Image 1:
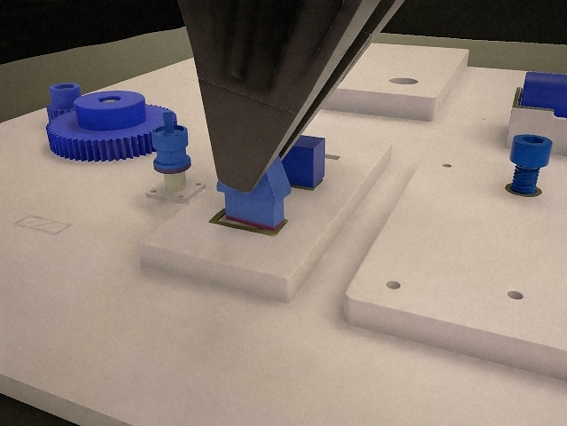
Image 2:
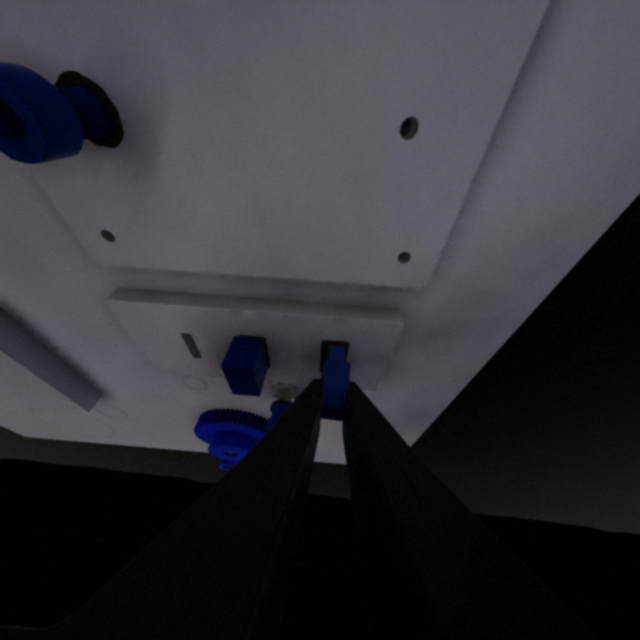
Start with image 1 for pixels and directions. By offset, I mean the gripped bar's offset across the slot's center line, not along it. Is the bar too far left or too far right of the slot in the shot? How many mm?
Right, 2.3 mm
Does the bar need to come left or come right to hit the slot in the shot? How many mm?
Left, 2.3 mm
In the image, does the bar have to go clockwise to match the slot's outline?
No.
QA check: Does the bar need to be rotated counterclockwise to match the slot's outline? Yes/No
Yes
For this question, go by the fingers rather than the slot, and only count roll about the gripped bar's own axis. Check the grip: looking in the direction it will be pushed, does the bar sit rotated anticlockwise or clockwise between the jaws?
It sits rotated clockwise between the jaws.
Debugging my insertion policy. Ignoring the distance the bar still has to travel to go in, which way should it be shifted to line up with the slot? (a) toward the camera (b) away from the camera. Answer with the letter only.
b
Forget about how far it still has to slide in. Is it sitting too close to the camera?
Yes
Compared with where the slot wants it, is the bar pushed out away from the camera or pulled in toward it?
Pulled in
